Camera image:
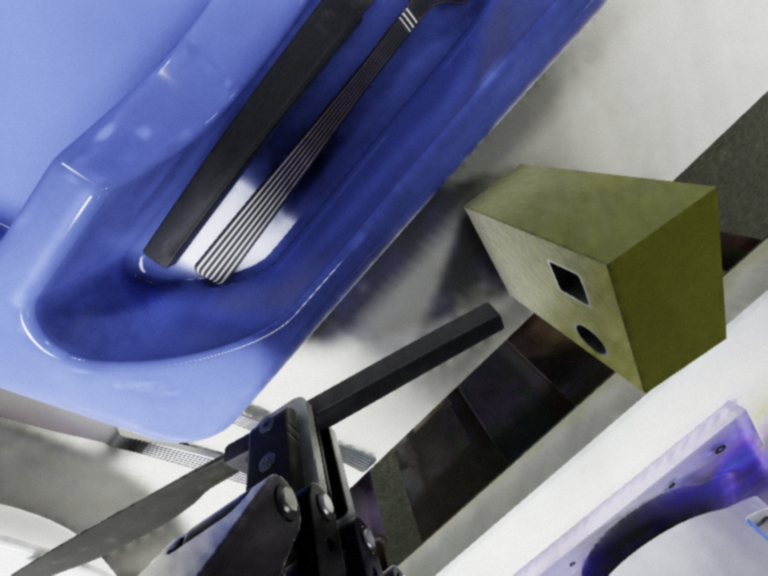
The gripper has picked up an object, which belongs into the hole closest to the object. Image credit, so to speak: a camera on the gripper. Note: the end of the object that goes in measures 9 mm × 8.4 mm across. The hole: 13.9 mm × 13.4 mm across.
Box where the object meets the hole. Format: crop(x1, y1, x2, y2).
crop(400, 230, 620, 450)
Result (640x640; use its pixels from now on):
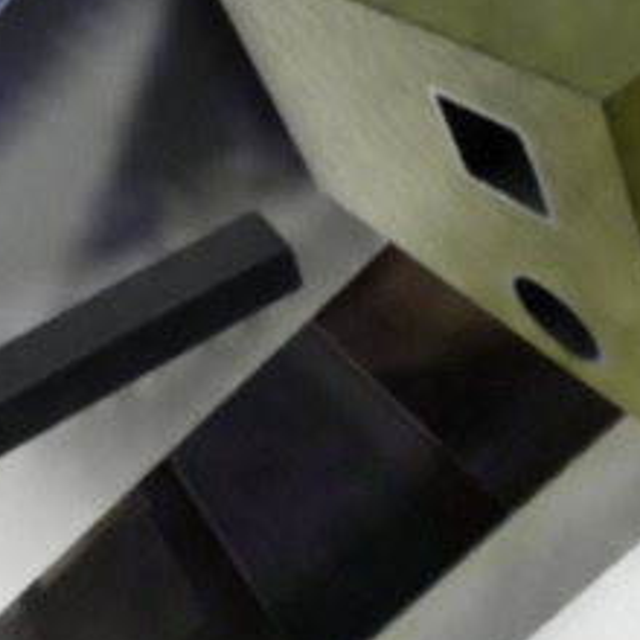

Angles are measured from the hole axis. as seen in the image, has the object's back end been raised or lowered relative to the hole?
it's been raised.

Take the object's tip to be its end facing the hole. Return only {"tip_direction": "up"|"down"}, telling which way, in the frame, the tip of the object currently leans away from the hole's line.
{"tip_direction": "down"}

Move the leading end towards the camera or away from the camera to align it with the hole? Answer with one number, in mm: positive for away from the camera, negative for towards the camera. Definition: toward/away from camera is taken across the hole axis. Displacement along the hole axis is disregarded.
-6

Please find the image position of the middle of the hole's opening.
(491, 155)

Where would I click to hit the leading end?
(280, 246)

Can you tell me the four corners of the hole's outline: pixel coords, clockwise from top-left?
(433, 91), (521, 134), (552, 222), (466, 173)

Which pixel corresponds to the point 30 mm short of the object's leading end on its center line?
(71, 363)

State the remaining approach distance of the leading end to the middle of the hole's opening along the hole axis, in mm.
24 mm

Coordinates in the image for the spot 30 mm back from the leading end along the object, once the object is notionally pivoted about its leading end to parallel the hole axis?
(86, 386)

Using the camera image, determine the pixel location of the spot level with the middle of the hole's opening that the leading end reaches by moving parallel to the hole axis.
(441, 131)
